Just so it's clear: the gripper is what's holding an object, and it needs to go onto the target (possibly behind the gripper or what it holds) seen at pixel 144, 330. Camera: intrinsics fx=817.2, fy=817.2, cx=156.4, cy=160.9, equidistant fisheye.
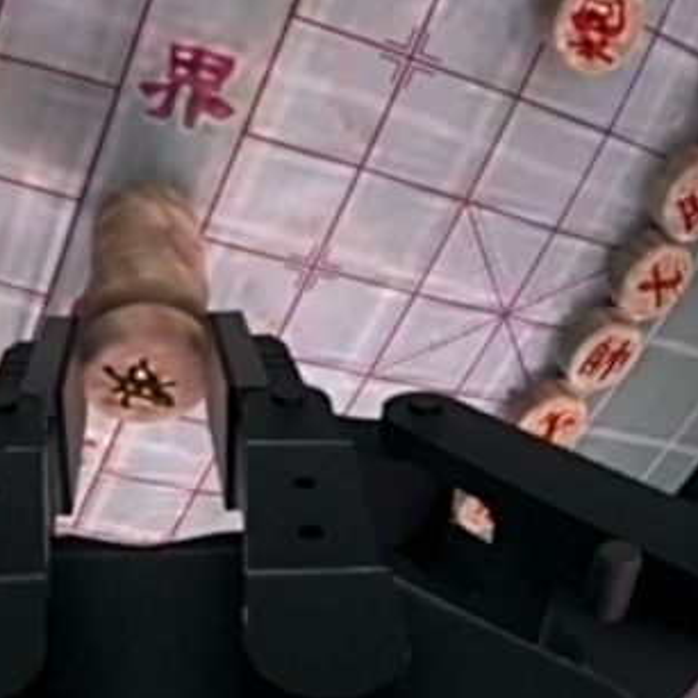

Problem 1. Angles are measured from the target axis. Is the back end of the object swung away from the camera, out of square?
Yes
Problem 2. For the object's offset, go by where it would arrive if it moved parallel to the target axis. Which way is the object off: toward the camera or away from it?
Away from the camera, 2.2 mm.
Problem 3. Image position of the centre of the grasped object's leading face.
(144, 346)
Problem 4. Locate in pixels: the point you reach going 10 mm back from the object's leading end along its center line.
(145, 385)
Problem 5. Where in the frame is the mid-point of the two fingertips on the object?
(145, 375)
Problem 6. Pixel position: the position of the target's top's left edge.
(80, 331)
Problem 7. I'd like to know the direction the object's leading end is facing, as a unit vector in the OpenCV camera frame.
[-0.03, -0.55, 0.83]
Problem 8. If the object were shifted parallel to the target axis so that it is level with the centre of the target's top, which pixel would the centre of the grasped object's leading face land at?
(144, 339)
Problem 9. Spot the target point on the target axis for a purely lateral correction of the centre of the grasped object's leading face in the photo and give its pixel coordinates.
(144, 337)
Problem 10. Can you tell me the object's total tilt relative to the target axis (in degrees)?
8
